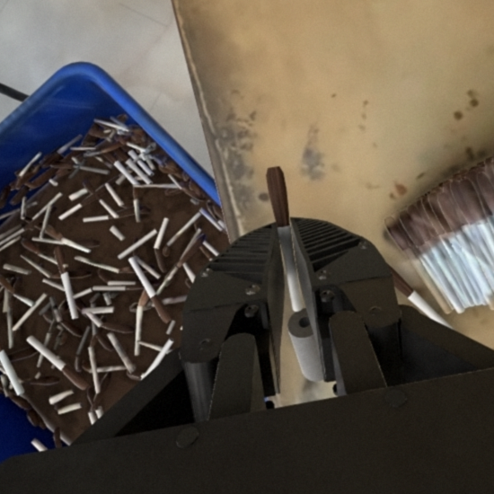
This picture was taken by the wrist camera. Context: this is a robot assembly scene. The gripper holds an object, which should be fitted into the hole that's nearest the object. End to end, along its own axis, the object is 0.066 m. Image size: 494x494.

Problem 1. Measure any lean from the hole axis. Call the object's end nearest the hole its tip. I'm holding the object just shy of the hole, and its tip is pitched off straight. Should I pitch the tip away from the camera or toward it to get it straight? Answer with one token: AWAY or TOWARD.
AWAY

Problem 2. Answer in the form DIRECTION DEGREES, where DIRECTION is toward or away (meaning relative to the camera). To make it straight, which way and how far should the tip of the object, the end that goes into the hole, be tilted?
away 13

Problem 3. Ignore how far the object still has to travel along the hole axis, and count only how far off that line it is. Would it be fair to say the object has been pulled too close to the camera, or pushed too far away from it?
pulled
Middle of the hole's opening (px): (304, 322)
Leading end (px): (297, 308)
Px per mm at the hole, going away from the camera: 1.8
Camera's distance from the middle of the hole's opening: 18.2 cm

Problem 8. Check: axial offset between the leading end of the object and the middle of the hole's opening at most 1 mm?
No
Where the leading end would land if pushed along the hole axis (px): (302, 324)
